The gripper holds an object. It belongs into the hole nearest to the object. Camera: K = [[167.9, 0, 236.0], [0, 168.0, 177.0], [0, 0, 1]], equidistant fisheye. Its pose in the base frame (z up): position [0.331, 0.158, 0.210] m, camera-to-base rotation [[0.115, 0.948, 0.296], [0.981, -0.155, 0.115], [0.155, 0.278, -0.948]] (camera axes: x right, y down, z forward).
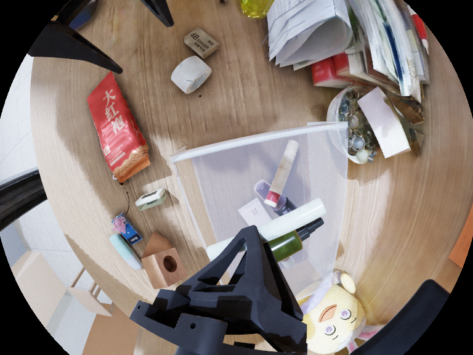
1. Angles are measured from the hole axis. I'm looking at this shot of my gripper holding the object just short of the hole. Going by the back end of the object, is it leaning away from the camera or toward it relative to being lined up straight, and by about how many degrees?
Toward the camera, 4°

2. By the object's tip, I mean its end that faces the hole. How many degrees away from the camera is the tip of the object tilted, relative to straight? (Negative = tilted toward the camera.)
4°

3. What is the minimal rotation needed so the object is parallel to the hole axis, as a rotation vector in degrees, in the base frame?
[-3, -1, -1]

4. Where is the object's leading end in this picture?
(212, 253)

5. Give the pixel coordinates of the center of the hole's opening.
(170, 263)

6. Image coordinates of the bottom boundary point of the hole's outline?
(173, 272)

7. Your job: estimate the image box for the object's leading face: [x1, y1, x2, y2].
[206, 245, 217, 261]

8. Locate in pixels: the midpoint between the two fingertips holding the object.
(254, 233)

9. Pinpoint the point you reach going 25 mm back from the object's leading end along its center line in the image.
(232, 246)

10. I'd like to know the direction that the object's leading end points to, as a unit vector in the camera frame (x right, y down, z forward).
[-0.82, 0.48, 0.31]

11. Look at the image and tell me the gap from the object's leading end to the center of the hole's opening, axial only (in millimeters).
62.6

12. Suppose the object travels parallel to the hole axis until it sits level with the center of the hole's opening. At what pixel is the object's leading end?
(171, 266)
